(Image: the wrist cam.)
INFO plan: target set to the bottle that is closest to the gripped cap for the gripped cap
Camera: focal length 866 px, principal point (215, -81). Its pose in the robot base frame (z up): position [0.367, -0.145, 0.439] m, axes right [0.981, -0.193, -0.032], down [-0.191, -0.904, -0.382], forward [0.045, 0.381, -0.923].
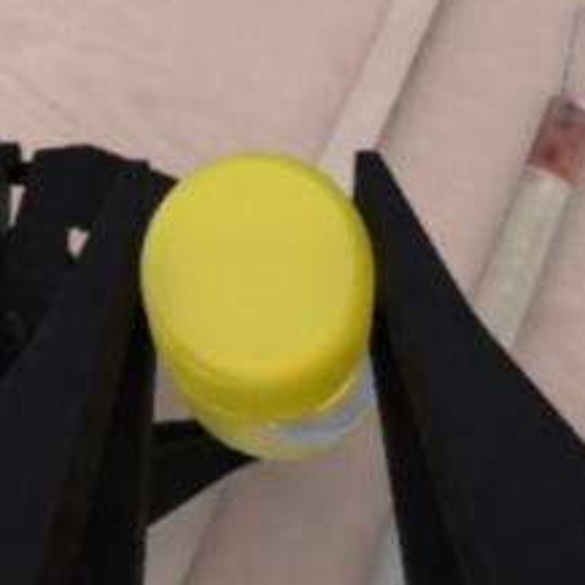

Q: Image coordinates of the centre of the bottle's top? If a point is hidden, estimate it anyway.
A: (304, 351)
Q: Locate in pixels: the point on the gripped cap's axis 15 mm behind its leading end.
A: (256, 263)
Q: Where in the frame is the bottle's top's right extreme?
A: (381, 352)
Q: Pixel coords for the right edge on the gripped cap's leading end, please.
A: (370, 299)
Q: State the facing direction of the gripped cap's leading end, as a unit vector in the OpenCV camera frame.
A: [0.07, 0.65, 0.76]
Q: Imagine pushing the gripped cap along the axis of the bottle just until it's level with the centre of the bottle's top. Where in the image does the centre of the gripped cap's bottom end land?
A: (257, 296)
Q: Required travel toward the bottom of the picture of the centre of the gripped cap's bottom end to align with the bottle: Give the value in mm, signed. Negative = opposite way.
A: 8.5
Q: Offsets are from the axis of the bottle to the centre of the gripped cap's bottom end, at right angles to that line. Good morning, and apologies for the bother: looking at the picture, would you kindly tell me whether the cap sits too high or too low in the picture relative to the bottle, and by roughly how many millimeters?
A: Too high, by 8.5 mm
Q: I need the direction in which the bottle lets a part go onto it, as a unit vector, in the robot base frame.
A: [0.00, 0.00, -1.00]
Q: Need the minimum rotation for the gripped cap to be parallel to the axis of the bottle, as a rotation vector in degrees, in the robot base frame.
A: [18, -1, 0]
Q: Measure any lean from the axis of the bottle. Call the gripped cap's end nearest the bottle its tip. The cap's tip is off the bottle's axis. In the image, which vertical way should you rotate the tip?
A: Up
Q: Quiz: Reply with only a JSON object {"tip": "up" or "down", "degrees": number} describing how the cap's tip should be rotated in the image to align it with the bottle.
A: {"tip": "up", "degrees": 18}
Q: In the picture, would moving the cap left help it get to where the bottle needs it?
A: No
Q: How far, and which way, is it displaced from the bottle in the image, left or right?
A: 7.6 mm left
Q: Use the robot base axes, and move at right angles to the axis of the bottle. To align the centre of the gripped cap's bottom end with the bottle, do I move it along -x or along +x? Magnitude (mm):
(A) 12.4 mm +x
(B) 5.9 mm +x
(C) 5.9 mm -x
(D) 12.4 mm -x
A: B
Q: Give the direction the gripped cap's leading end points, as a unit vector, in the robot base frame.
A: [-0.02, -0.31, -0.95]
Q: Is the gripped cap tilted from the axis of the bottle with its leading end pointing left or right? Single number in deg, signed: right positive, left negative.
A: 2
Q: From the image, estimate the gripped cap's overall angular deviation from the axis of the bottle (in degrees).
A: 18 deg
